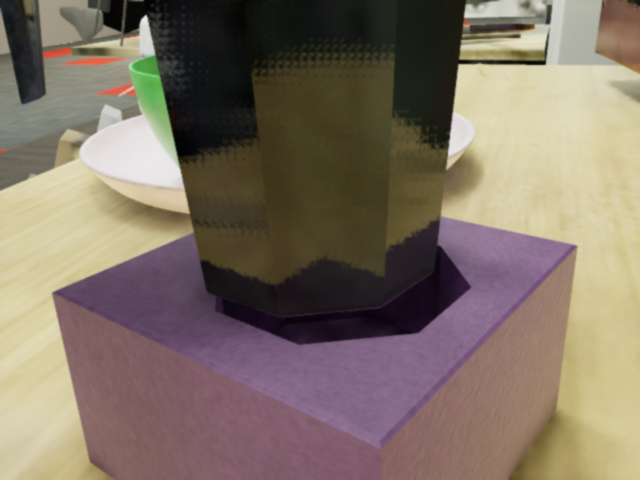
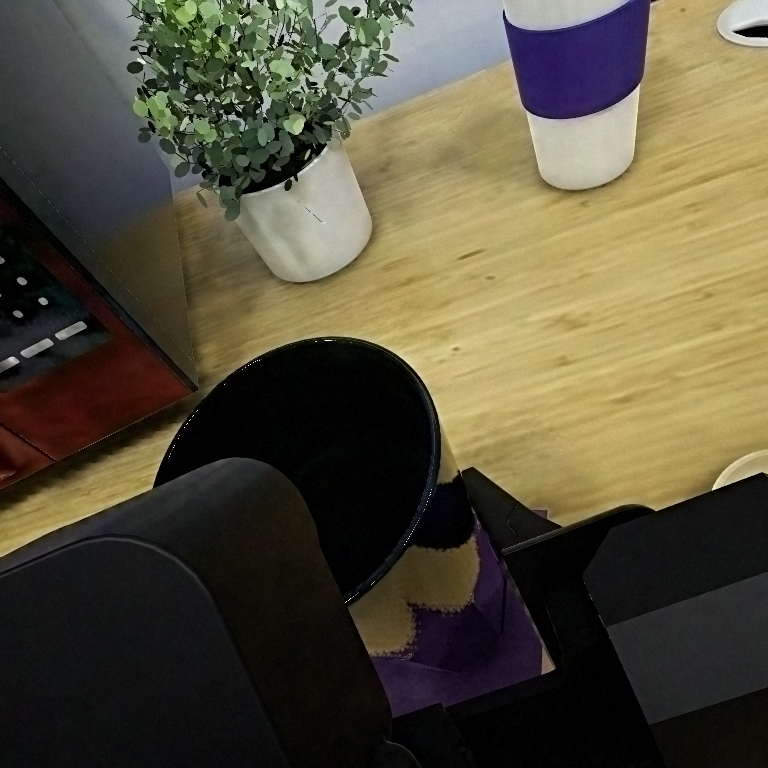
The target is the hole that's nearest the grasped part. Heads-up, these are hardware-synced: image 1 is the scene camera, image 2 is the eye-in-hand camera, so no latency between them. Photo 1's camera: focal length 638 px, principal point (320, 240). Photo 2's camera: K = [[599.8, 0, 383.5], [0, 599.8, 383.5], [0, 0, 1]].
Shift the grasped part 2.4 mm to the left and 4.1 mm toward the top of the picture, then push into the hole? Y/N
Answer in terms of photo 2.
No. Tilt the grasped part's top 2.7 degrees to the right and 2.1 degrees toward the top of the picture, pivoting on its lower end. Then make that move, and guide it straight in.
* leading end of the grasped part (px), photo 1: (317, 268)
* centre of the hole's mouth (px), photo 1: (338, 275)
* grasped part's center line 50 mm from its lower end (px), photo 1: (305, 44)
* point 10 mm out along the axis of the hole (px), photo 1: (336, 236)
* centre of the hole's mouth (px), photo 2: (436, 595)
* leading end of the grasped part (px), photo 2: (441, 603)
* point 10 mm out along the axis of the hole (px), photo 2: (430, 587)
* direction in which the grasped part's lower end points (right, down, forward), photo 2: [0.36, 0.53, 0.77]
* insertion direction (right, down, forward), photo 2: [0.31, 0.57, 0.76]
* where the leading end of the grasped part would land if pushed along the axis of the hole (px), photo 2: (442, 604)
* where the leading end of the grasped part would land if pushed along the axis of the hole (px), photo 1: (317, 276)

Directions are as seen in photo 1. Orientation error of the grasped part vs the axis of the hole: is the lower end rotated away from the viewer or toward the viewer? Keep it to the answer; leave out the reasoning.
toward

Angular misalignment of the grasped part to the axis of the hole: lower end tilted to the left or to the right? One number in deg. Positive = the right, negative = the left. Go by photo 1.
+0.6
